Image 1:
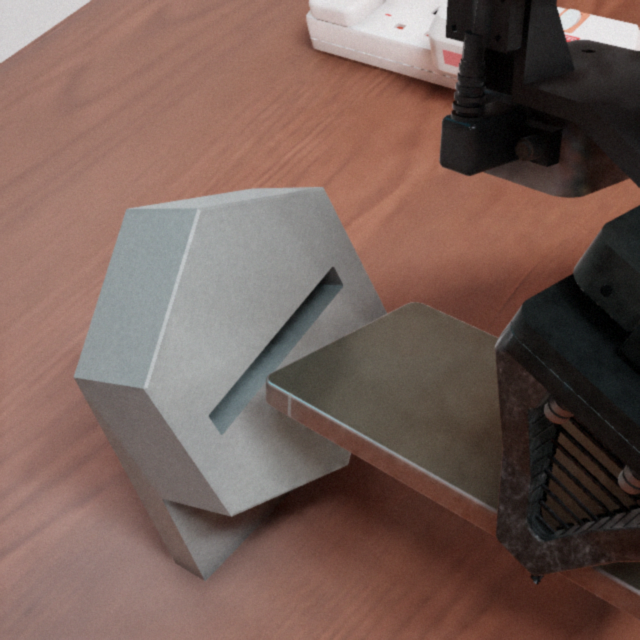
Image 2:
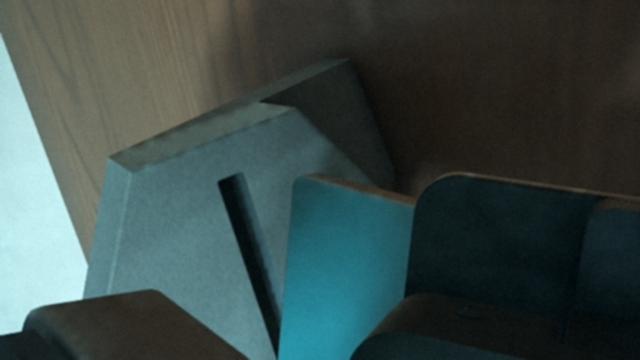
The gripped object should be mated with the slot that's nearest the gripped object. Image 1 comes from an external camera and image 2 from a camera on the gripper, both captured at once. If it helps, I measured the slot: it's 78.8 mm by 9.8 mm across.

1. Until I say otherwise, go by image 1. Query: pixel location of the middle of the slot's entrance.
[279, 346]
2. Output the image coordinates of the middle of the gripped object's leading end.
[341, 346]
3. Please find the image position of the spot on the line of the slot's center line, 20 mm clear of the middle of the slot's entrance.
[321, 351]
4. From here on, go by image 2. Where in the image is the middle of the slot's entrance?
[263, 278]
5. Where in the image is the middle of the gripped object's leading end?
[292, 289]
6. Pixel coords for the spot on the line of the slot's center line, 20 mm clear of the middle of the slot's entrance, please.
[286, 295]
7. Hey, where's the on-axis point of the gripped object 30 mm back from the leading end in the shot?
[360, 320]
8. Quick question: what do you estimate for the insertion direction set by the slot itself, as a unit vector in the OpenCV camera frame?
[-0.45, -0.15, 0.88]
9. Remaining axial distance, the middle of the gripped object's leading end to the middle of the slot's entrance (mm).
26 mm
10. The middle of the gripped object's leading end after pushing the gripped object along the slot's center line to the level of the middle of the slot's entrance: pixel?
[261, 268]
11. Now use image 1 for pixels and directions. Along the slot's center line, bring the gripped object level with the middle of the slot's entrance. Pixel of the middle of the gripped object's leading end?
[286, 340]
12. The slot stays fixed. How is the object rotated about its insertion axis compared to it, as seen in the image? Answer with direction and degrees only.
clockwise 21 degrees
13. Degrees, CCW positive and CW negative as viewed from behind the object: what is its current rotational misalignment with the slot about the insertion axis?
-21°
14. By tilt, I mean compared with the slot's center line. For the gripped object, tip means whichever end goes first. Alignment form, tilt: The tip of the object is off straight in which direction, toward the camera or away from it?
The tip is off straight by 5° toward the camera.
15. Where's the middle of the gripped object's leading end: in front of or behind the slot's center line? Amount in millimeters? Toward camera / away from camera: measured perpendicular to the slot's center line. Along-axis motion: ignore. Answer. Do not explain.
Behind, 3 mm
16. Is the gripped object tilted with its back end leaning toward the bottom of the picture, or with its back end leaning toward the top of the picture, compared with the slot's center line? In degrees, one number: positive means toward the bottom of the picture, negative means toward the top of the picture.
17
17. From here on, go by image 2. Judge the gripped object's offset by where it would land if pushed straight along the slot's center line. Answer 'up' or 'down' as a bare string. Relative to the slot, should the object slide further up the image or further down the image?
down
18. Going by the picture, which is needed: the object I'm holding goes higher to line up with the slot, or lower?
lower
